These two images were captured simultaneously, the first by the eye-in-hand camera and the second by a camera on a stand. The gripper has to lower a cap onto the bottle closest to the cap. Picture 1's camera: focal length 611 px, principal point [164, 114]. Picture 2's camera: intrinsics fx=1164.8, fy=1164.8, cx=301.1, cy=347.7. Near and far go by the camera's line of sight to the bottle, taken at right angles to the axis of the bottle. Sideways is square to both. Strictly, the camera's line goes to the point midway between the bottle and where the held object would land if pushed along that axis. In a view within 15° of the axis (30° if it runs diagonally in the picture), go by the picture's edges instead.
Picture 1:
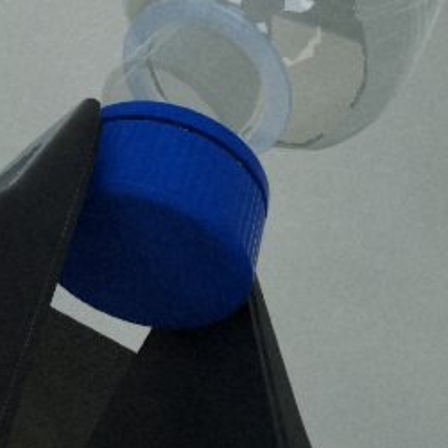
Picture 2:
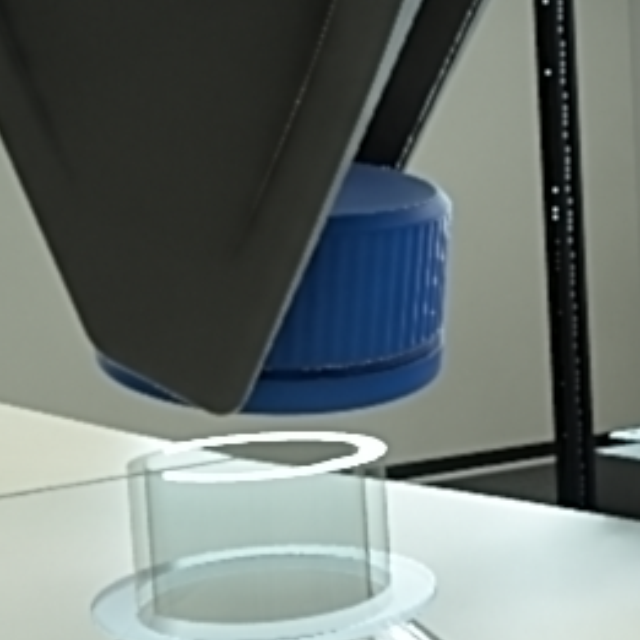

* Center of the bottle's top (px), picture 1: [164, 126]
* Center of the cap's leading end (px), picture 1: [164, 181]
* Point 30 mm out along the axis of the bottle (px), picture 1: [44, 259]
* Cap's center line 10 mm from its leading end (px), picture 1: [145, 235]
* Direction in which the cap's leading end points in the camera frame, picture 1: [0.25, -0.64, 0.73]
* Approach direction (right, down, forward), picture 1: [0.50, -0.54, 0.68]
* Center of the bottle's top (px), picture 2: [255, 454]
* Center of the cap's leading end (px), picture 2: [269, 354]
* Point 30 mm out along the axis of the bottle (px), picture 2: [234, 128]
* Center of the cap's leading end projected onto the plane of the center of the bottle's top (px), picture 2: [276, 462]
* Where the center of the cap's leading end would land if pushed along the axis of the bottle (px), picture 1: [195, 143]
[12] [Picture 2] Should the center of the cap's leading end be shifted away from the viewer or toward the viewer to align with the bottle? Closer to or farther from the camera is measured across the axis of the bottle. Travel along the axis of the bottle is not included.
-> Away
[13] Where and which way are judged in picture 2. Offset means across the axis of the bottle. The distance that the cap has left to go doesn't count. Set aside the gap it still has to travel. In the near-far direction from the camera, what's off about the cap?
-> It's too near the camera.
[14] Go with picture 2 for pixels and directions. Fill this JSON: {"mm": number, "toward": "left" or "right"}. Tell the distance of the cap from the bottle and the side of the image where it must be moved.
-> {"mm": 2, "toward": "left"}
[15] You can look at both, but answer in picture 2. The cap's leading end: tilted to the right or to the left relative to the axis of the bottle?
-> Left
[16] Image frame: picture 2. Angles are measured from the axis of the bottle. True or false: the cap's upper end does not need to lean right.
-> true
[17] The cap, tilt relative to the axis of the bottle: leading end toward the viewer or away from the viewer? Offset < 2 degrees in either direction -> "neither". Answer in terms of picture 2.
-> Away
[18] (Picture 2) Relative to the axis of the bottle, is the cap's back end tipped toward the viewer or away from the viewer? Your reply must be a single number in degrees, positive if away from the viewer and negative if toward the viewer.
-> -15
